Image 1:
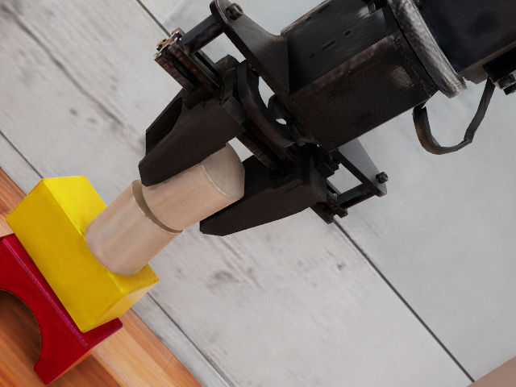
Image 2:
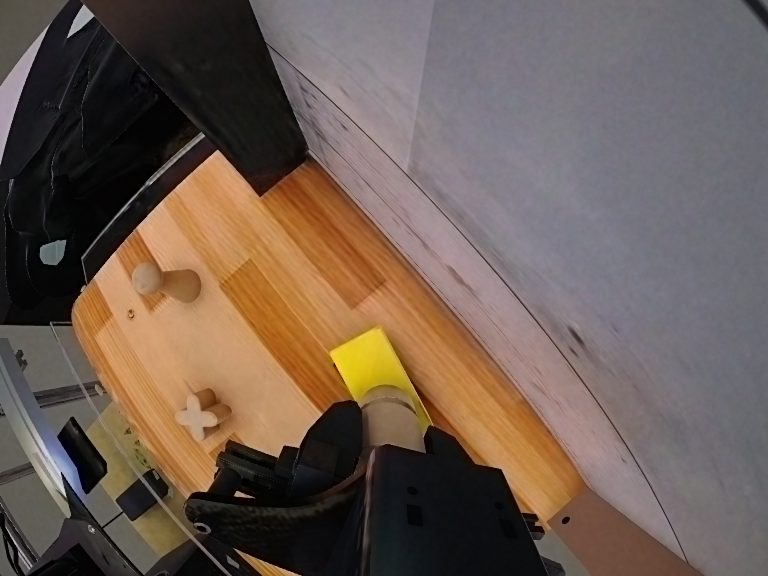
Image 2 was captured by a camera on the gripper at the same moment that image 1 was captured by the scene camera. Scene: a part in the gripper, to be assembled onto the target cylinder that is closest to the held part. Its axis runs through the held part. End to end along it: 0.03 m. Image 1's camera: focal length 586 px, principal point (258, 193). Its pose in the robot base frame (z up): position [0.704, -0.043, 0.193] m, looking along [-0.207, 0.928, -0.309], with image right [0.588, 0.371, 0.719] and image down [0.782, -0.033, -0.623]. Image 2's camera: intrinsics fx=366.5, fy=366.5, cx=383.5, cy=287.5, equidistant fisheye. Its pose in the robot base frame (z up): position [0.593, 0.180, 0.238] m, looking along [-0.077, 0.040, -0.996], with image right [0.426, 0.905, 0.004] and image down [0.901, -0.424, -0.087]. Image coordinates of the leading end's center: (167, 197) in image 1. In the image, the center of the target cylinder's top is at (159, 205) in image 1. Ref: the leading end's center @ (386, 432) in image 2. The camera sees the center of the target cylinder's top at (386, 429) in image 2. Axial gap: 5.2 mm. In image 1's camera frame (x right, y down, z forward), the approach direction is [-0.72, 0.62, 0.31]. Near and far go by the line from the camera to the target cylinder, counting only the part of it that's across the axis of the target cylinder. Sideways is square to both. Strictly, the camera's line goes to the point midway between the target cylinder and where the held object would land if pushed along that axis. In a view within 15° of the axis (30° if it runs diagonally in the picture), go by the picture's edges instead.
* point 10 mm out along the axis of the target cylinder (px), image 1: (175, 190)
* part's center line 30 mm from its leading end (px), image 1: (223, 164)
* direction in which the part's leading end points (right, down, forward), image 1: [-0.78, 0.43, 0.46]
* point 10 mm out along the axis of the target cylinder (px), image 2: (386, 436)
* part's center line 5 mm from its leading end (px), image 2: (386, 439)
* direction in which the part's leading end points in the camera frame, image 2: [0.01, -0.16, 0.99]
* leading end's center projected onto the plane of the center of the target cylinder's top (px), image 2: (386, 429)
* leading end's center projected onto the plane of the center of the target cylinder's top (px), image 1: (158, 205)
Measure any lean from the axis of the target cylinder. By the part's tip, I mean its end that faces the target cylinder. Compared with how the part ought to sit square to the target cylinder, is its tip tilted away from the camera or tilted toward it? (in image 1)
Away from the camera
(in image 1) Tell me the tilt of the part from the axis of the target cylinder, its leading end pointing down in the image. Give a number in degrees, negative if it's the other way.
-10
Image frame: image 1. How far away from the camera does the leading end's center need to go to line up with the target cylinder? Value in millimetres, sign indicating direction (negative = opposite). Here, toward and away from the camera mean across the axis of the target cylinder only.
0
